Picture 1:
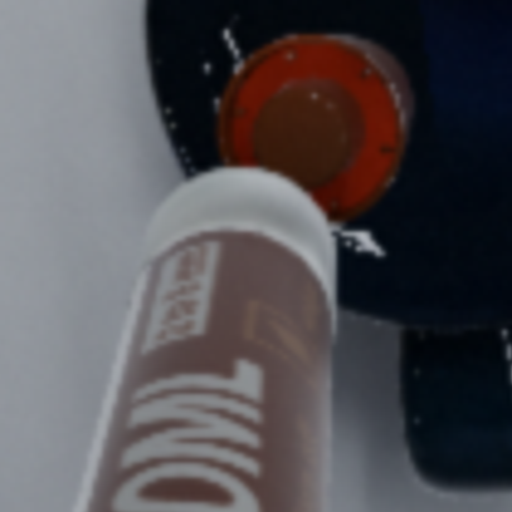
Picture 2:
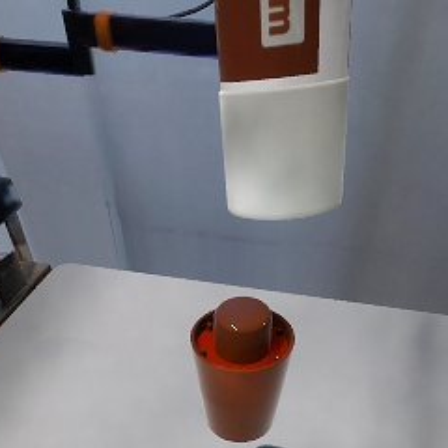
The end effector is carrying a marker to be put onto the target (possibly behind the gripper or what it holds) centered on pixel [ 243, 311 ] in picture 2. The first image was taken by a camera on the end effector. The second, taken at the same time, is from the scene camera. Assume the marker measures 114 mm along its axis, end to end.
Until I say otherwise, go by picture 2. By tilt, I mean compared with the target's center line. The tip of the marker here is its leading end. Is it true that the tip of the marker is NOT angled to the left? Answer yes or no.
yes
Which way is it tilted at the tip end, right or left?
right
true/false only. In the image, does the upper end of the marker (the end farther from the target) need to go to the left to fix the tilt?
false
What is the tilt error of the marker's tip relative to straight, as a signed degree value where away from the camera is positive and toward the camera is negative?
-11.0°
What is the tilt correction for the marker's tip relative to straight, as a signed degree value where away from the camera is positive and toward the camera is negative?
+11.0°
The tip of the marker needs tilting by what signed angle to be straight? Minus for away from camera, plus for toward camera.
-11.0°
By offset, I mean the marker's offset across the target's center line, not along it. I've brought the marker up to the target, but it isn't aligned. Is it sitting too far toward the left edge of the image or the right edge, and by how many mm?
The right edge, 5.6 mm
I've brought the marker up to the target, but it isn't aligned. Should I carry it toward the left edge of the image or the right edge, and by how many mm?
The left edge, 5.6 mm
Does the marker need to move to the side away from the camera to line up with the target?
No
